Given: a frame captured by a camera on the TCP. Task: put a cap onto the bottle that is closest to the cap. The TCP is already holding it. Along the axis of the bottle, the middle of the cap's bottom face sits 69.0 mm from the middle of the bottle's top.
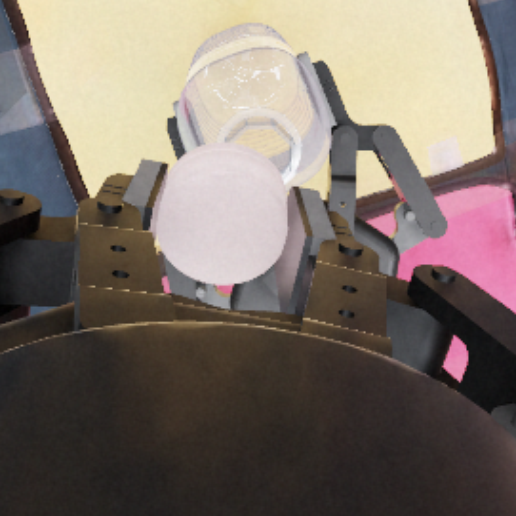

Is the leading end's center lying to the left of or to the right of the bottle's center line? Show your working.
Leading end at x=224, y=198, bottle at x=260, y=160
Gap along the axis ≈ 69.0 mm
Pushed straight on, it lands at x=224, y=137
Its miss has a component of 36.7 px to the left
Scale that way ≈ 2.88 px/mm
Offset = 36.7 / 2.88 = 12.7 mm
=> Left

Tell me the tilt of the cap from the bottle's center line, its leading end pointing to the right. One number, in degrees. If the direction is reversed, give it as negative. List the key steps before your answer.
Leading end at x=224, y=198
10 mm back along its center line: x=222, y=218
If it were straight, that would be at x=224, y=211
The difference has a component of 1.7 px to the left
At about 4.08 px/mm, that's 1.7 / 4.08 = 0.4 mm
Its back end leans asin(0.4 / 10) = 2° that way, so its leading end points to the right
=> 2

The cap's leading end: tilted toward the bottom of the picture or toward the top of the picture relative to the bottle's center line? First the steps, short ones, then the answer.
Leading end at x=224, y=198
10 mm back along its center line: x=222, y=218
If it were straight, that would be at x=224, y=211
The difference has a component of 6.9 px toward the bottom of the picture
At about 3.85 px/mm, that's 6.9 / 3.85 = 1.8 mm
Its back end leans asin(1.8 / 10) = 10° that way, so its leading end points toward the top of the picture
=> Up

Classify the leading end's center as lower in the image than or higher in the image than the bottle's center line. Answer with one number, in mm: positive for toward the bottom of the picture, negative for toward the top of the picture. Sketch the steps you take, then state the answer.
Leading end at x=224, y=198, bottle at x=260, y=160
Gap along the axis ≈ 69.0 mm
Pushed straight on, it lands at x=224, y=137
Its miss has a component of 22.6 px toward the top of the picture
Scale that way ≈ 2.8 px/mm
Offset = 22.6 / 2.8 = 8.1 mm
=> -8.1
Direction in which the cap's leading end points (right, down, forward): [0.12, -0.38, 0.92]
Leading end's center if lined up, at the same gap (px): x=272, y=229
